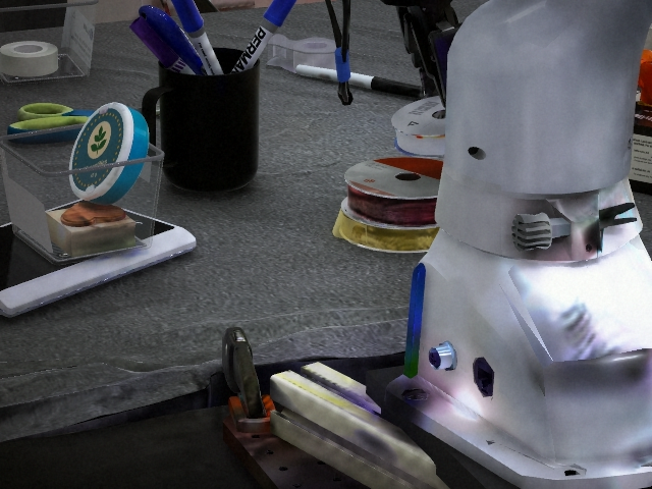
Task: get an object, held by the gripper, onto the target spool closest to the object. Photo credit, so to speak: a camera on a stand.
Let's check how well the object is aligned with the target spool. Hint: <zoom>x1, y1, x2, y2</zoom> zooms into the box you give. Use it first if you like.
<zoom>230, 0, 610, 380</zoom>
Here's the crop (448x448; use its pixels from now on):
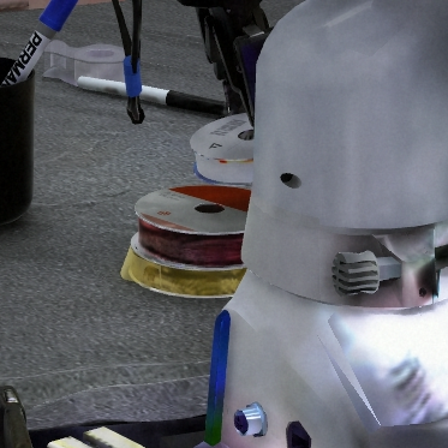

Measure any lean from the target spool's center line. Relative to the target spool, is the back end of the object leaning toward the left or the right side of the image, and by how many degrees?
Toward the left side, 9 degrees

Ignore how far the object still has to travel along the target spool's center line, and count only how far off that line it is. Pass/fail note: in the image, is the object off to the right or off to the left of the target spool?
Off to the right

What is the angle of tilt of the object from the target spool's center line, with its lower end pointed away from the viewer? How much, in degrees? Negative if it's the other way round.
4

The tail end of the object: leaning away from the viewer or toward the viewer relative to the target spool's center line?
toward

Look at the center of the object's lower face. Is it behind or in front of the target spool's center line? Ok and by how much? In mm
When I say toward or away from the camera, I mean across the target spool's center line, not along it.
Can't tell exactly from this view: probably between 12 mm in front and 2 mm in front. I'd look again from closer, or from another side.
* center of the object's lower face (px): (255, 161)
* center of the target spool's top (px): (209, 207)
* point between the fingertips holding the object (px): (269, 165)
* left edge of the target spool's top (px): (134, 206)
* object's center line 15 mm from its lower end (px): (252, 140)
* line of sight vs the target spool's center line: 71 degrees
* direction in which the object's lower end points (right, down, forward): [0.15, 0.90, 0.40]
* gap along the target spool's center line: 34 mm
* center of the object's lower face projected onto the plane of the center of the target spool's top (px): (254, 210)
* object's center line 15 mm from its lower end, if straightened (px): (256, 139)
